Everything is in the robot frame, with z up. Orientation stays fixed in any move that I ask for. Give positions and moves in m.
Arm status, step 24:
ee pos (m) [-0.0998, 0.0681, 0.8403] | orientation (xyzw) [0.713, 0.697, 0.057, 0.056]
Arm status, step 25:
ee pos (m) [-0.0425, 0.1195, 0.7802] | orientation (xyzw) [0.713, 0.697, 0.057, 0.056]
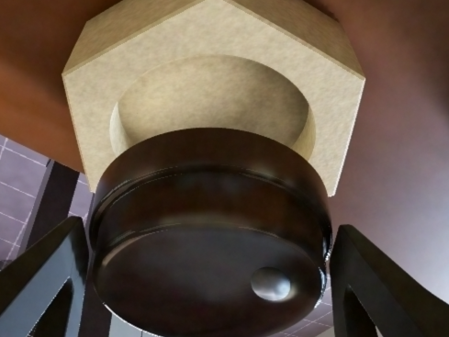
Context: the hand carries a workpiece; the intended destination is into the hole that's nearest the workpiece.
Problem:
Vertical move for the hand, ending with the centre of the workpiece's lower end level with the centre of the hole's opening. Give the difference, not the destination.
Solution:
[0.0000, 0.0000, -0.0299]
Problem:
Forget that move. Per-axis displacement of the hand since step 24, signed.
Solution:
[0.0573, 0.0514, -0.0601]
